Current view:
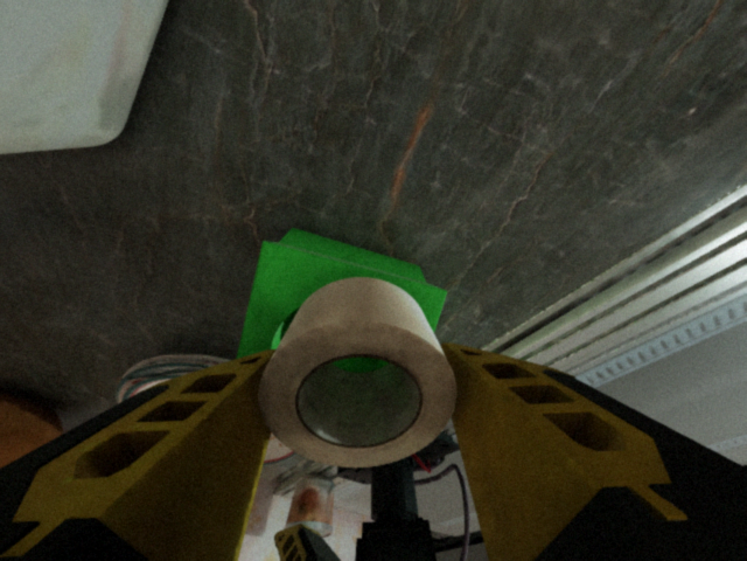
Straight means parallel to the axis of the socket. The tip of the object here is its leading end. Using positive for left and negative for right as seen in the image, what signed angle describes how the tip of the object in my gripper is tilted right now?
-8°
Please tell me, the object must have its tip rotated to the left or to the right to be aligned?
To the left.
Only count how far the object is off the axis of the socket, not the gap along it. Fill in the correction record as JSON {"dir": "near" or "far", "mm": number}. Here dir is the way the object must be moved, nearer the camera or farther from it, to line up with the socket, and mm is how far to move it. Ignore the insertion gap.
{"dir": "far", "mm": 12.5}
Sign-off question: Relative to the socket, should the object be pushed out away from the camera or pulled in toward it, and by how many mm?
Out away from the camera, 12.5 mm
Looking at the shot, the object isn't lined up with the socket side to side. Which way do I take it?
Left
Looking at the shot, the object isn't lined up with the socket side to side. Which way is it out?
Right
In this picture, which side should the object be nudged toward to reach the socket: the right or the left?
It should be nudged toward the left.
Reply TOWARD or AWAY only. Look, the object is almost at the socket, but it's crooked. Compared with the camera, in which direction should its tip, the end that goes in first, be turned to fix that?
AWAY
